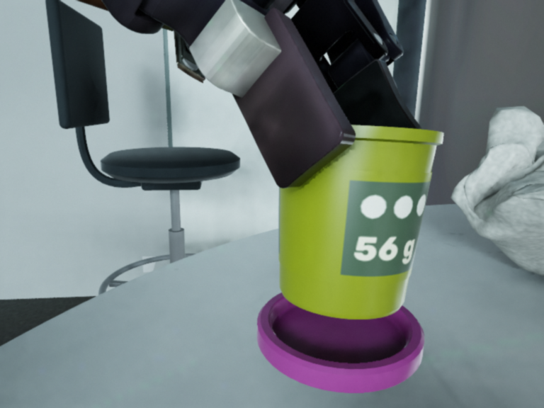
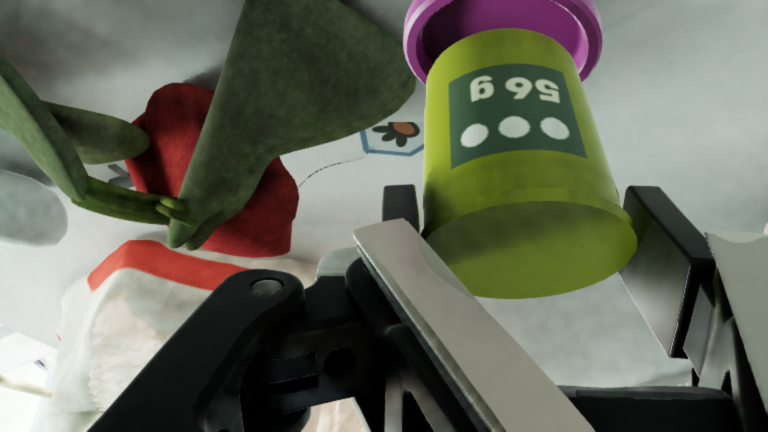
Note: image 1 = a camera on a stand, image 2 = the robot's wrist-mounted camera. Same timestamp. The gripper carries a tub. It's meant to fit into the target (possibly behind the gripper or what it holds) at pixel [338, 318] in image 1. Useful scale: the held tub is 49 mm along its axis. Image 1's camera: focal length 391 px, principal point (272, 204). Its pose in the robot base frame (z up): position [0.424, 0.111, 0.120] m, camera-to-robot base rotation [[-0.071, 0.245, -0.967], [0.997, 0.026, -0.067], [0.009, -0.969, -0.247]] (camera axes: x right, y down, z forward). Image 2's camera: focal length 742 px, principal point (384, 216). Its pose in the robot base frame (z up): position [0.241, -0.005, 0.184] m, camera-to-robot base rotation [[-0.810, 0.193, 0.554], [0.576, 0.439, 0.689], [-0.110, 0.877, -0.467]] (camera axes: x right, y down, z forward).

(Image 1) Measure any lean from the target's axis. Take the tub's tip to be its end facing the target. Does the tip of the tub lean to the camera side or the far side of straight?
It leans to the camera side, by 6.1°.

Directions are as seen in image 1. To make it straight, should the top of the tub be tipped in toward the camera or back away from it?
It should be tipped 6.1 degrees in toward the camera.
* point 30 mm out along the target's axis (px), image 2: (495, 152)
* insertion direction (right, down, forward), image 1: [-0.01, 0.97, 0.25]

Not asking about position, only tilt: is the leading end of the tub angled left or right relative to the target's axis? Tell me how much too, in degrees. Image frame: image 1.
left, 1.4 degrees
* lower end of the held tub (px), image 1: (339, 293)

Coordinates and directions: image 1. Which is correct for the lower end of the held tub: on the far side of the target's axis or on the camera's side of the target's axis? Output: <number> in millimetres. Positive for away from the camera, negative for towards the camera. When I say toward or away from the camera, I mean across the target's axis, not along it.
0
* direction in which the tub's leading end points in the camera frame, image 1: [-0.05, 0.99, 0.15]

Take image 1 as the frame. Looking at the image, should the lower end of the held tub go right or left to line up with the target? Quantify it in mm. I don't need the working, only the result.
0 mm
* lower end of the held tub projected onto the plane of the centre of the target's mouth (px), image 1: (338, 318)
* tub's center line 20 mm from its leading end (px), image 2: (506, 145)
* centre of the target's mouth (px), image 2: (500, 53)
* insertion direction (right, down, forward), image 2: [0.11, -0.88, 0.47]
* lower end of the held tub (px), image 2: (500, 79)
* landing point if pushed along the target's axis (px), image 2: (501, 53)
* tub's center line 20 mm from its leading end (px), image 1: (345, 229)
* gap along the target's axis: 8 mm

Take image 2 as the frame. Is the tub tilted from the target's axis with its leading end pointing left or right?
left

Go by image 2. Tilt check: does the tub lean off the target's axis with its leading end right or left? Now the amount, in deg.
left, 6.2 degrees
